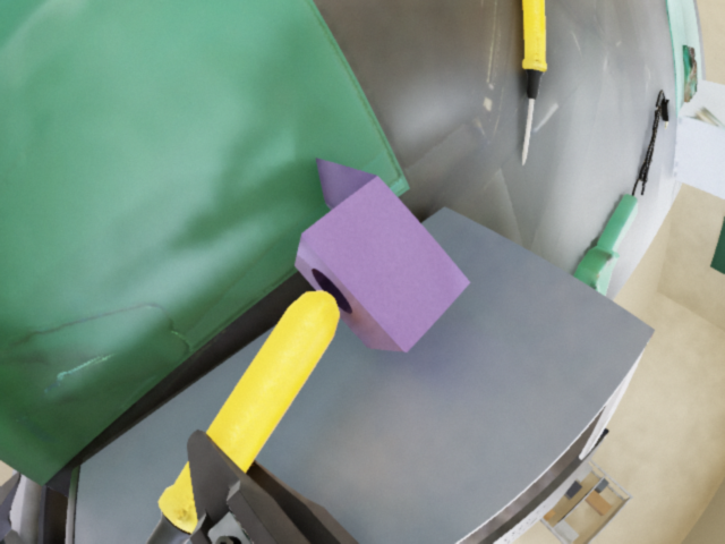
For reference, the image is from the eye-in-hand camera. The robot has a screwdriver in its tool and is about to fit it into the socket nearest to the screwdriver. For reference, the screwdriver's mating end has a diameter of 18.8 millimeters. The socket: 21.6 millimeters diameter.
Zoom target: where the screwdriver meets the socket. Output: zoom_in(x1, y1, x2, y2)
zoom_in(130, 210, 370, 450)
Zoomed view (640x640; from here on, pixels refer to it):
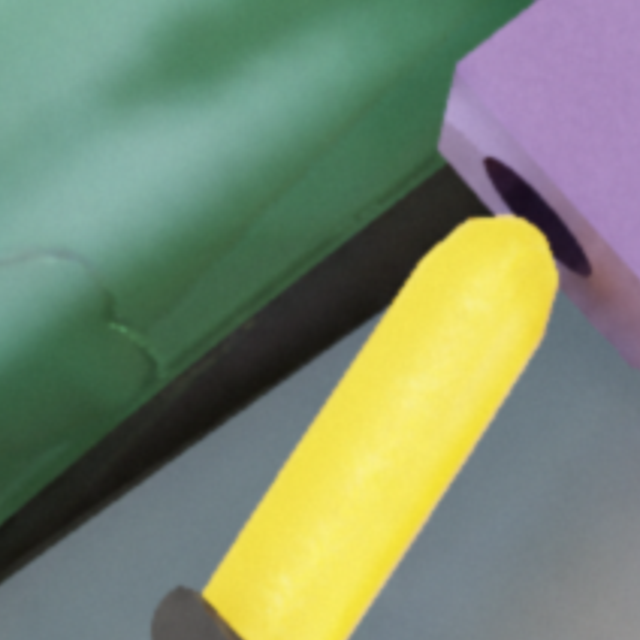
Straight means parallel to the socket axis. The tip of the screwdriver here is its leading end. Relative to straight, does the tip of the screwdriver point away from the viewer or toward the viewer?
away
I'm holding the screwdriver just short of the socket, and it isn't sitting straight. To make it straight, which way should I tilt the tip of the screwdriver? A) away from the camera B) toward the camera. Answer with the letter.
B
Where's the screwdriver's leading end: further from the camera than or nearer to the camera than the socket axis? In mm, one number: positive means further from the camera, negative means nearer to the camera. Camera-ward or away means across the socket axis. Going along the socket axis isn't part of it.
-0.1
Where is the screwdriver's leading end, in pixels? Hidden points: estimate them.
(526, 231)
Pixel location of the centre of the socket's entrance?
(536, 218)
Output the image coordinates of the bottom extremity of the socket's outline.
(590, 278)
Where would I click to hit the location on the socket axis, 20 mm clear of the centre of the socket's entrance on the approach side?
(426, 315)
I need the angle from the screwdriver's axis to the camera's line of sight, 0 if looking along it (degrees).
70 degrees
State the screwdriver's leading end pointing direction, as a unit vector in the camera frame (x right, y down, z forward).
[0.49, -0.74, 0.46]
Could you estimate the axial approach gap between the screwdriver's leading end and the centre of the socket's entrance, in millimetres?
2.3 mm
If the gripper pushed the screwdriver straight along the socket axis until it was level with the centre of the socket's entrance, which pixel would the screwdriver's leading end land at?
(539, 220)
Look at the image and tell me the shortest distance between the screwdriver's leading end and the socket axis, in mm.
0.5 mm
